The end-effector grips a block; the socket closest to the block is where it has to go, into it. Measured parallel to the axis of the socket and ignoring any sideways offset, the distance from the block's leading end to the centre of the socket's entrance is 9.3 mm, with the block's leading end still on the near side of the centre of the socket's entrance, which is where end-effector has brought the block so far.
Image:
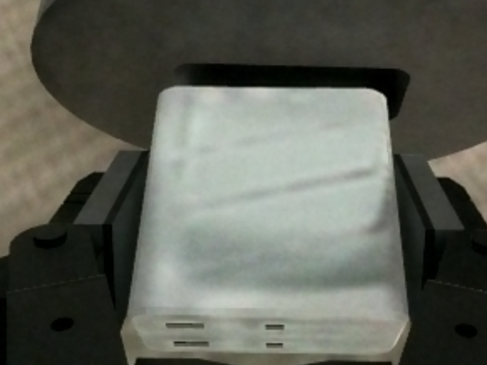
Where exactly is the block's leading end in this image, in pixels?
(272, 116)
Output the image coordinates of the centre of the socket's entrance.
(291, 94)
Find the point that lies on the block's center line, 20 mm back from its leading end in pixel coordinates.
(270, 194)
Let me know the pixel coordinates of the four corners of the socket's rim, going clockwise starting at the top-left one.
(170, 62), (414, 68), (395, 122), (187, 116)
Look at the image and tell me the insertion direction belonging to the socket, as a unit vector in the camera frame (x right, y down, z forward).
[0.04, -0.86, 0.50]
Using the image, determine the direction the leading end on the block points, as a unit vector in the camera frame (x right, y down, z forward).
[0.01, -0.78, 0.63]
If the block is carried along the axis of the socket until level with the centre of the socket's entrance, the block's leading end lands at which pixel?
(273, 81)
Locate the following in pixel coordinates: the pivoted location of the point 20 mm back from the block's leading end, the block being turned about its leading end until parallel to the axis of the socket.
(268, 199)
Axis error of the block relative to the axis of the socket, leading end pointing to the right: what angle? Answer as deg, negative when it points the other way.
-1
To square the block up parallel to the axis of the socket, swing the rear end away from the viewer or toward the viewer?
Away
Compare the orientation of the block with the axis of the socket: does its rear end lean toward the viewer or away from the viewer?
Toward
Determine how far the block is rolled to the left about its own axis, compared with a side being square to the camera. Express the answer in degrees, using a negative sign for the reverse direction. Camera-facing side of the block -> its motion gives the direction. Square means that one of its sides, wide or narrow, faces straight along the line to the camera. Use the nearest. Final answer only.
1
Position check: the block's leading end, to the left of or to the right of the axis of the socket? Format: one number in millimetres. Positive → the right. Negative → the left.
-4
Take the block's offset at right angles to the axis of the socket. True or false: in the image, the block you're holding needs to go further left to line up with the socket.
False
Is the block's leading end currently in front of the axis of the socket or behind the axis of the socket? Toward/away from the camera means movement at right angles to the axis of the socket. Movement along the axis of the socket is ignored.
In front
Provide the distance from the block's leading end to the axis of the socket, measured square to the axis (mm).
9
